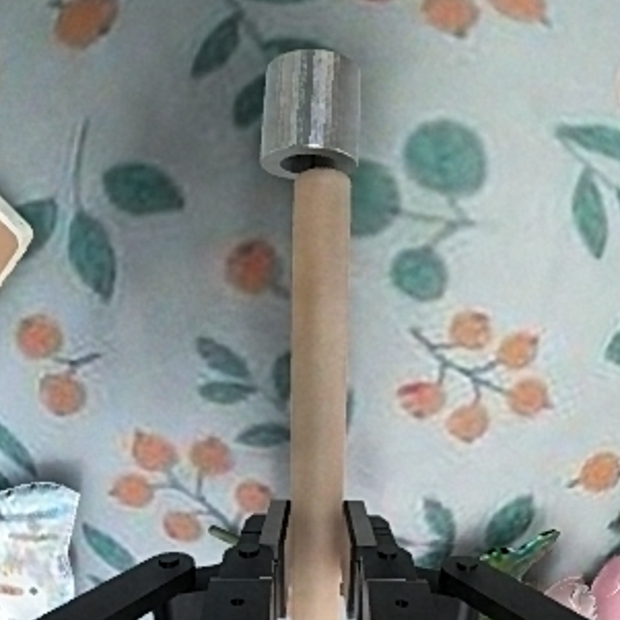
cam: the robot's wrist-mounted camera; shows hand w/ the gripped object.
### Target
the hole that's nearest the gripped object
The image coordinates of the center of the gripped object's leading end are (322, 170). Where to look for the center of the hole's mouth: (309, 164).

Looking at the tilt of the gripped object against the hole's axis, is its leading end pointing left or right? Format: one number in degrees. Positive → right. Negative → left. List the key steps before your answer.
Leading end at (322, 170)
50 mm back along its center line: (319, 334)
If it were straight, that would be at (316, 334)
The difference has a component of 3.3 px right
At about 3.52 px/mm, that's 3.3 / 3.52 = 0.9 mm
Its rear end leans asin(0.9 / 50) = 1° that way, so its leading end points left
Answer: -1
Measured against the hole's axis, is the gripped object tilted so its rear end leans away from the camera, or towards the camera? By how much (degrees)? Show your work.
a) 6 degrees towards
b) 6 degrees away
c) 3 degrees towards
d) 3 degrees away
If it were straight, the gripped object would be seen about 68° from end-on
It's seen about 71° from end-on
Its rear end leans 71 - 68 = 3° away from the camera, so its leading end points towards the camera
Answer: d
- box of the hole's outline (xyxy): [279, 154, 338, 174]
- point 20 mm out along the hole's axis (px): (306, 226)
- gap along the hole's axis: 1.8 mm
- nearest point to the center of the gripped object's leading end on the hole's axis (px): (308, 170)
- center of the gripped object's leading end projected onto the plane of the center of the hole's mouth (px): (323, 165)
